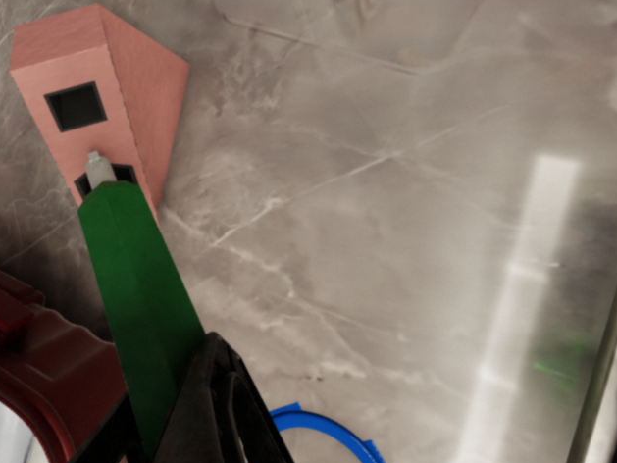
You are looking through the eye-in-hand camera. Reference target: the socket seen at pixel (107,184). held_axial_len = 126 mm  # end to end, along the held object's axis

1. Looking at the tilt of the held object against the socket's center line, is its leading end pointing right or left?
left
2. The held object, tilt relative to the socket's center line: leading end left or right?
left
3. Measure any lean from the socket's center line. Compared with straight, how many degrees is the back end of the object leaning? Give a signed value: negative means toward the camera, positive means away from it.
+3°
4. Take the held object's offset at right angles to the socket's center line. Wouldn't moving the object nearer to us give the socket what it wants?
No
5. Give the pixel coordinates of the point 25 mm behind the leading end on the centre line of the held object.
(112, 206)
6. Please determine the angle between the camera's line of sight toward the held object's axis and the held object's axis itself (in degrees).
50
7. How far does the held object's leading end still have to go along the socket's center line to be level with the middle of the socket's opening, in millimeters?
11.7 mm
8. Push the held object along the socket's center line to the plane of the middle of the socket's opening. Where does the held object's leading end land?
(94, 148)
